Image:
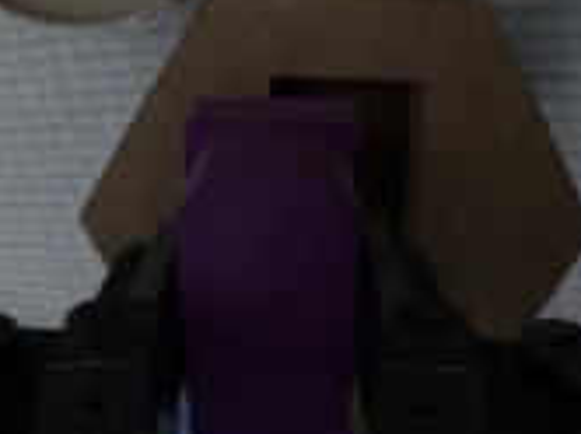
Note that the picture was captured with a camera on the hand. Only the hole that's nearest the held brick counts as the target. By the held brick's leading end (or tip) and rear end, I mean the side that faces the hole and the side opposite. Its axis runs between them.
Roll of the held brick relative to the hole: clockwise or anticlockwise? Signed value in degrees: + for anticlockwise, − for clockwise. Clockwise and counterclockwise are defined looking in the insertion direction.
1
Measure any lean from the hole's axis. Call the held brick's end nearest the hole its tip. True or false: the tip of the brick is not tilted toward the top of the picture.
False
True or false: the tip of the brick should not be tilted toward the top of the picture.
True
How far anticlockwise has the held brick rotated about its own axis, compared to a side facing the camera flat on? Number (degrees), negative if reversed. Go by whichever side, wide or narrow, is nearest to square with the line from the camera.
3
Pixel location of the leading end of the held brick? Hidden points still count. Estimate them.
(274, 243)
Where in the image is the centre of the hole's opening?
(342, 226)
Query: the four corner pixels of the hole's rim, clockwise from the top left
(267, 75), (426, 81), (408, 364), (261, 361)
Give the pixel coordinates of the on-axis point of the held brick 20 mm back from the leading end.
(271, 291)
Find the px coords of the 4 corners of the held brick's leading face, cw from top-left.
(194, 96), (354, 97), (342, 368), (206, 367)
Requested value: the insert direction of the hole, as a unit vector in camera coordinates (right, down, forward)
[0.03, -0.19, 0.98]
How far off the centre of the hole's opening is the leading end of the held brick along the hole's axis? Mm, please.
Unclear from nearly end-on: about 5 to 24 mm. A look from the side would help.
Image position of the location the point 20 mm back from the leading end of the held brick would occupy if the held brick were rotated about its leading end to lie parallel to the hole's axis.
(271, 269)
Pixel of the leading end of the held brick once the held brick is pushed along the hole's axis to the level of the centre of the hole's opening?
(276, 225)
